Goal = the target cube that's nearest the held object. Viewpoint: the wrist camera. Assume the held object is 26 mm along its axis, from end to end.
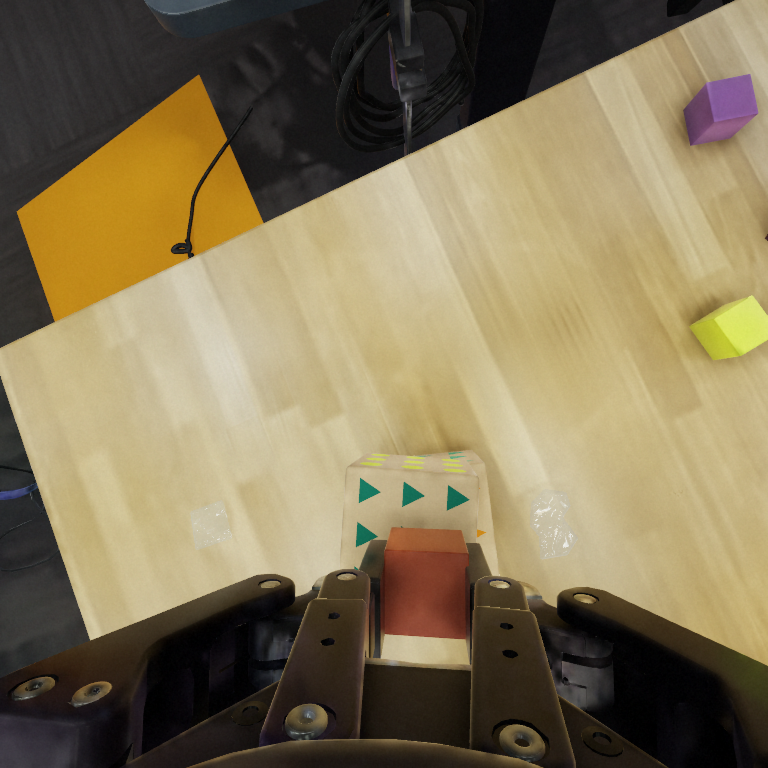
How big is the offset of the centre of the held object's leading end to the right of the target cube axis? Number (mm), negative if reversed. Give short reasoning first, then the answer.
Leading end at [425, 563], target cube at [407, 539]
Gap along the axis ≈ 16.6 mm
Pushed straight on, it lands at [426, 548]
Its miss has a component of 19.6 px right
Scale that way ≈ 2.56 px/mm
Offset = 19.6 / 2.56 = 7.7 mm
Answer: 7.7
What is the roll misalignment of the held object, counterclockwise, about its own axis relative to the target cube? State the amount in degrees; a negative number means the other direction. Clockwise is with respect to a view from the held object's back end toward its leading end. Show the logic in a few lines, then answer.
Across its leading end, its midline runs from [390, 562] to [461, 565]
Matched to the target cube, that would run from [390, 560] to [461, 567]
So it's rolled about 3° counterclockwise
Answer: 3
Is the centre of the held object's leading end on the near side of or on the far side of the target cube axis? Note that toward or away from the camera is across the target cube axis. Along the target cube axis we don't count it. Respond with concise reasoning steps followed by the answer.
Leading end at [425, 563], target cube at [407, 539]
Gap along the axis ≈ 16.6 mm
Pushed straight on, it lands at [426, 548]
Its miss has a component of 6.4 px to the far side
Scale that way ≈ 2.58 px/mm
Offset = 6.4 / 2.58 = 2.5 mm
Answer: far side
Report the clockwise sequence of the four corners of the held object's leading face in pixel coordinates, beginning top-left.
[390, 526], [462, 529], [461, 601], [389, 597]
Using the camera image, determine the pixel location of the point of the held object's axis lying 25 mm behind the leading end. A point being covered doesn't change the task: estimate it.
[425, 593]
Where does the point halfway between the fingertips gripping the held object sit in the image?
[424, 569]
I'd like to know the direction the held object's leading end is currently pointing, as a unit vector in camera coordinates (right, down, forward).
[0.10, 0.05, 0.99]
